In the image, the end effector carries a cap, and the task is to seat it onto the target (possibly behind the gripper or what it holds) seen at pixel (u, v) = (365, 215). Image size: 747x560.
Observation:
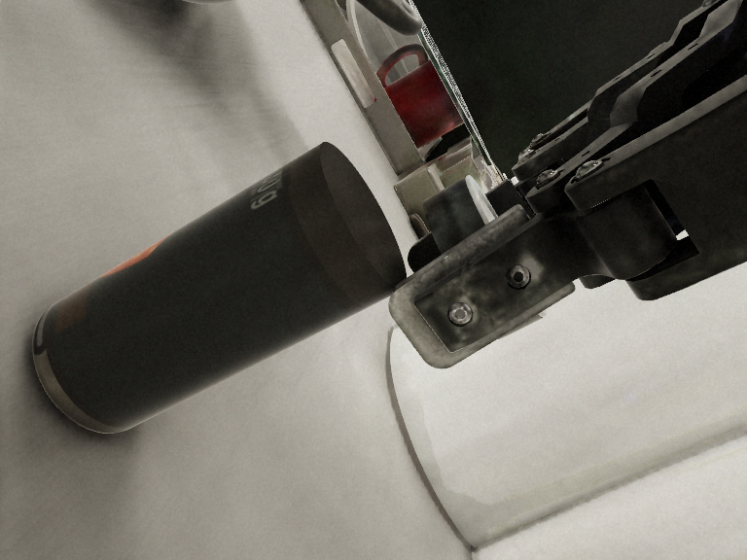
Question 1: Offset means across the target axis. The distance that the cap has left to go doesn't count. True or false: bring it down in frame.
False
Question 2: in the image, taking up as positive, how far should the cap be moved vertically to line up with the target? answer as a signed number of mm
+23 mm
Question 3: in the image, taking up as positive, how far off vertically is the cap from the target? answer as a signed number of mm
-23 mm
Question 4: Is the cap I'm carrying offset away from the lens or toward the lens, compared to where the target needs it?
It's offset away from the lens.
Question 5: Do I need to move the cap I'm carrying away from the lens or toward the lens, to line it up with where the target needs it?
I need to move it toward the lens.
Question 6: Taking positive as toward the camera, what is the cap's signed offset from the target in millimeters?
-13 mm
